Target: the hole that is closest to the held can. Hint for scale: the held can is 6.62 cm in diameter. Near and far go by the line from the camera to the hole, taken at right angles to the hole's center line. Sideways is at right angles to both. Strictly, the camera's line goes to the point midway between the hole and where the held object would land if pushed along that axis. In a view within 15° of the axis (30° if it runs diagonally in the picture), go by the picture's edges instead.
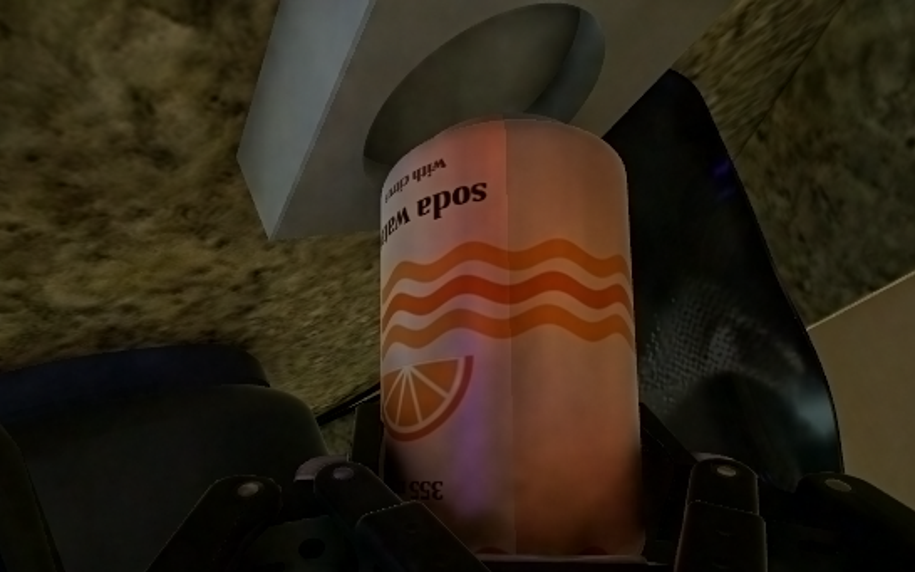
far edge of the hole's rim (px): [507, 173]
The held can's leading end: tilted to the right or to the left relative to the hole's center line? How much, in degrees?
right, 22.3°
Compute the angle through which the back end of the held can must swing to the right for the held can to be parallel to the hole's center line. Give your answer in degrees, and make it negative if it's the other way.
22.3
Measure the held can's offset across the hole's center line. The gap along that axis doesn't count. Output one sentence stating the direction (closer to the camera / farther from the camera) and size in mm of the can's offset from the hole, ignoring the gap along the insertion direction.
The can is 5 mm farther from the camera.
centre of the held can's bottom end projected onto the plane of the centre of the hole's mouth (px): [484, 132]
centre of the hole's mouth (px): [482, 121]
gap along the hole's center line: 10 mm
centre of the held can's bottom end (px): [498, 161]
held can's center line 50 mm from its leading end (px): [502, 335]
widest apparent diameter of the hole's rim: 280 px
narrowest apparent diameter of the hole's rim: 143 px
